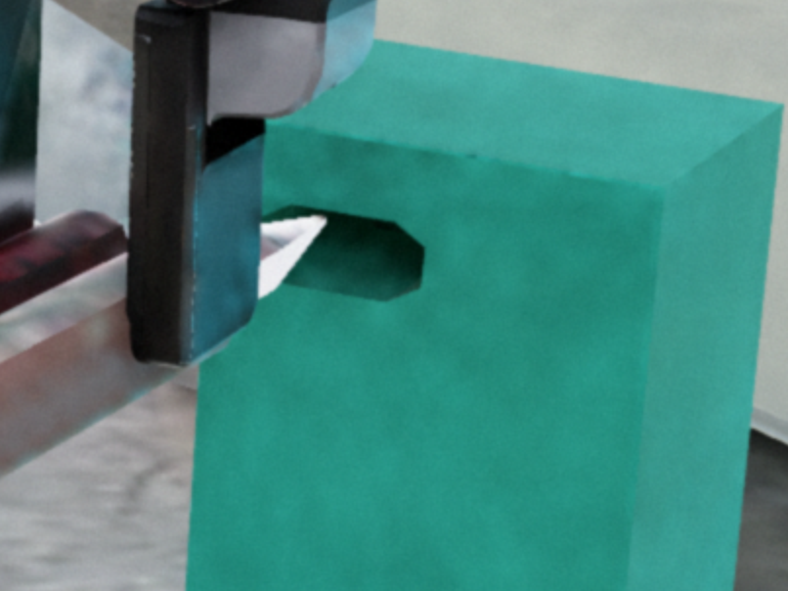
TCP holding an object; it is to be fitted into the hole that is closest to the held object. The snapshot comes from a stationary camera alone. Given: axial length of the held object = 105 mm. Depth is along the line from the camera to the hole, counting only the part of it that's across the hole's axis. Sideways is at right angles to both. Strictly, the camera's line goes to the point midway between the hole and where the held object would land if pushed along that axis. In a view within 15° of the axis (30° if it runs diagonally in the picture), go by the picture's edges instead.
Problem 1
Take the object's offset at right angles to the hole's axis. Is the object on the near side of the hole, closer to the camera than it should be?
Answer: No
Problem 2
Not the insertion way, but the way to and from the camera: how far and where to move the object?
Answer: 2.2 mm closer to the camera
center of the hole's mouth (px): (338,253)
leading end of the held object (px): (282,212)
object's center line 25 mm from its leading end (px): (195,258)
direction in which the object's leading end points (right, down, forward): [0.37, -0.20, 0.91]
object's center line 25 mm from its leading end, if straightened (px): (194,260)
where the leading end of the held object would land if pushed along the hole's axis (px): (293,206)
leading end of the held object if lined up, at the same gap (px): (327,259)
